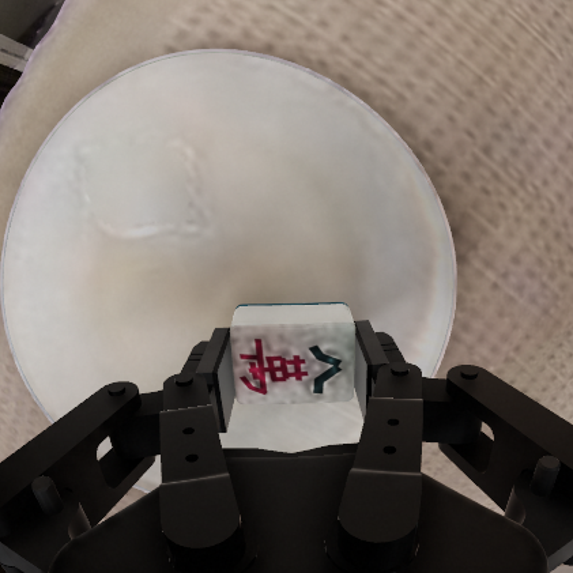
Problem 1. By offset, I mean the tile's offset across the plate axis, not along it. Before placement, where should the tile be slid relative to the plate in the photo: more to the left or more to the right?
It should be slid more to the left.

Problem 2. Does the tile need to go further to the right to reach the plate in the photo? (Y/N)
N

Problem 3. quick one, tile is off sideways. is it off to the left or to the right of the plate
to the right

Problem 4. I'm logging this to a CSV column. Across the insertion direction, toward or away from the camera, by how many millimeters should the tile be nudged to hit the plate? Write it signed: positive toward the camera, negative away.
5.4

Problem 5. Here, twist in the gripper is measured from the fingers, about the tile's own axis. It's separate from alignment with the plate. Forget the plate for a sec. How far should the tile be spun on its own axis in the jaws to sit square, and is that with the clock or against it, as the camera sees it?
2 degrees against the clock

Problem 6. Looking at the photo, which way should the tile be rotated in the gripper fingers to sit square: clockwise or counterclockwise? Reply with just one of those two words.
counterclockwise

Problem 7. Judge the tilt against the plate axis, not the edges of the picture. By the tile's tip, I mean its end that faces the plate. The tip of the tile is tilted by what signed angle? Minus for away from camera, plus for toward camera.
+6°

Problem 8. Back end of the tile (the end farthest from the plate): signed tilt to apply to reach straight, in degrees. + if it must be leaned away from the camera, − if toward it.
-6°
